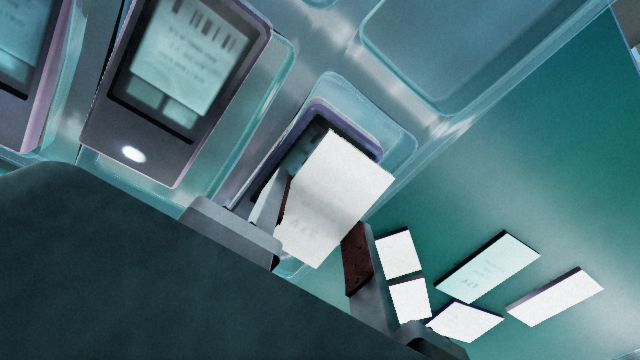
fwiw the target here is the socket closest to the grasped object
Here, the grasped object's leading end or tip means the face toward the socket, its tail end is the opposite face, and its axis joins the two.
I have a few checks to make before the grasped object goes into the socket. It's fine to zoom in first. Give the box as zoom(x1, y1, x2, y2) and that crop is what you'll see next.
zoom(200, 50, 430, 280)
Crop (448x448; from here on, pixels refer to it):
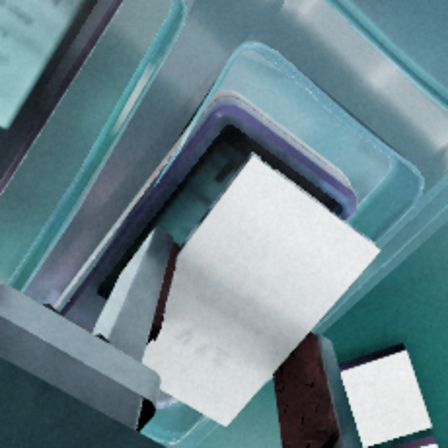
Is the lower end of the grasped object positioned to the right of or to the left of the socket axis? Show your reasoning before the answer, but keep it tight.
Leading end at [237, 296], socket at [215, 251]
Gap along the axis ≈ 21.6 mm
Pushed straight in, it lands at [232, 253]
Its miss has a component of 16.9 px to the right
Scale that way ≈ 3.31 px/mm
Offset = 16.9 / 3.31 = 5.1 mm
Answer: Right
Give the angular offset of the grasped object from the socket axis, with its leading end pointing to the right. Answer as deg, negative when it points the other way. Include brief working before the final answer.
Leading end at [237, 296]
10 mm back along its center line: [239, 313]
If it were straight, that would be at [239, 320]
The difference has a component of 0.6 px to the right
At about 3.94 px/mm, that's 0.6 / 3.94 = 0.2 mm
Its tail end leans asin(0.2 / 10) = 1° that way, so its leading end points to the left
Answer: -1
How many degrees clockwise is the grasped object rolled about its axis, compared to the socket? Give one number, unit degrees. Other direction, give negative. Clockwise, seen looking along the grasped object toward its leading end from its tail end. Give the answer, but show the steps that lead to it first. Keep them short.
Across its leading end, its midline runs from [173, 254] to [296, 335]
Matched to the socket, that would run from [173, 254] to [296, 335]
So it's rolled about 0°
Answer: 0
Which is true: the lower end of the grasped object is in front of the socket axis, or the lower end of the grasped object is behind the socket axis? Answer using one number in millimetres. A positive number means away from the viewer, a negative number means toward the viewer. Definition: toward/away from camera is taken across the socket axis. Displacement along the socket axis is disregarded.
+1.1
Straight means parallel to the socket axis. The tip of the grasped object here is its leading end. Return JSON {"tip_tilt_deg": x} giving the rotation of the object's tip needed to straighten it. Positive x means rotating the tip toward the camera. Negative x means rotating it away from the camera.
{"tip_tilt_deg": 11}
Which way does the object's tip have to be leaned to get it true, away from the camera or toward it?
Toward
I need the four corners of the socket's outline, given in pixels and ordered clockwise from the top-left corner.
[228, 119], [347, 207], [206, 353], [92, 292]
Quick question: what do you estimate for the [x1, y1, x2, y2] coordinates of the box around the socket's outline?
[92, 119, 347, 353]
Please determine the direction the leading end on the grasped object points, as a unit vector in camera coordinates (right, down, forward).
[-0.06, -0.36, 0.93]
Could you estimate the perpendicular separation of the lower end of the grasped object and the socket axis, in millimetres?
5.2
